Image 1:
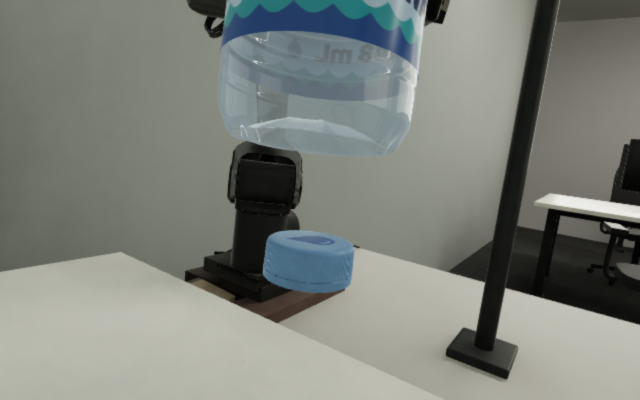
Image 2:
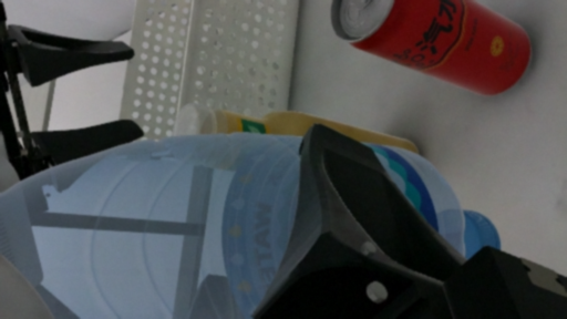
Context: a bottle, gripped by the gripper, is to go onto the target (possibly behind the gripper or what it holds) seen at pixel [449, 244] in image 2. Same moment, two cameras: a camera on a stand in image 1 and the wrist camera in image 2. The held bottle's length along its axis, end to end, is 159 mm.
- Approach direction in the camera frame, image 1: [-0.12, 0.98, 0.14]
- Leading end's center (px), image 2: (401, 230)
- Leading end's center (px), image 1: (310, 144)
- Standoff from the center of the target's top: 32.8 mm
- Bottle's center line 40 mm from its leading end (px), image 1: (325, 26)

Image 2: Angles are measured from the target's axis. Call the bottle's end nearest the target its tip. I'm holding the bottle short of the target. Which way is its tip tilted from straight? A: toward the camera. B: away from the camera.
B
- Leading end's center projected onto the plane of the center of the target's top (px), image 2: (454, 236)

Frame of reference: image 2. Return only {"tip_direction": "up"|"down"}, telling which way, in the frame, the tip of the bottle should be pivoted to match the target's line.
{"tip_direction": "down"}

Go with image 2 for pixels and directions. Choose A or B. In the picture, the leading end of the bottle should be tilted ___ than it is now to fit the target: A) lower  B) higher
A
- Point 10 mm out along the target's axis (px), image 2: (434, 243)

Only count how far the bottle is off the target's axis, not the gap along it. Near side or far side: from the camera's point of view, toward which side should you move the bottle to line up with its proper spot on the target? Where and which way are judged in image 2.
Far side
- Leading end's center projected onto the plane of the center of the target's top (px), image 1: (300, 239)
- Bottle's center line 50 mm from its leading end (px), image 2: (305, 238)
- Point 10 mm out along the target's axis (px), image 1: (314, 211)
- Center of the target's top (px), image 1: (311, 239)

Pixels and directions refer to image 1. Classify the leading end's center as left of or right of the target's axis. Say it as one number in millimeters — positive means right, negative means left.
-3.9

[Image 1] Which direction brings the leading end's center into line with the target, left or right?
Right
